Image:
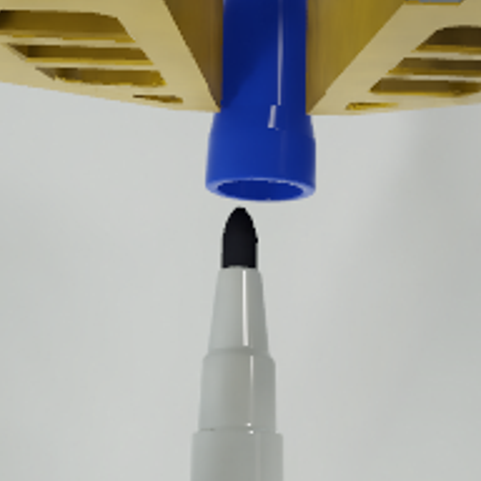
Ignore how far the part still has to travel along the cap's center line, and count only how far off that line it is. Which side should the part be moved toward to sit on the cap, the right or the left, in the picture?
right
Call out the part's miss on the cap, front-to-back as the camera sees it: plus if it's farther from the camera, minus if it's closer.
+2 mm
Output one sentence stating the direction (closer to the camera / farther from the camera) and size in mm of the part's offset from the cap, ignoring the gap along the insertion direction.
The part is 2 mm farther from the camera.
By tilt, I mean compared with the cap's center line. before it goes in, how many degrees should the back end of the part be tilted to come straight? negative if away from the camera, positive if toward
-9°
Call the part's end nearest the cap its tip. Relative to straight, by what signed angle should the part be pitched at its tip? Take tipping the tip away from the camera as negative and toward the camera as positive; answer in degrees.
+9°
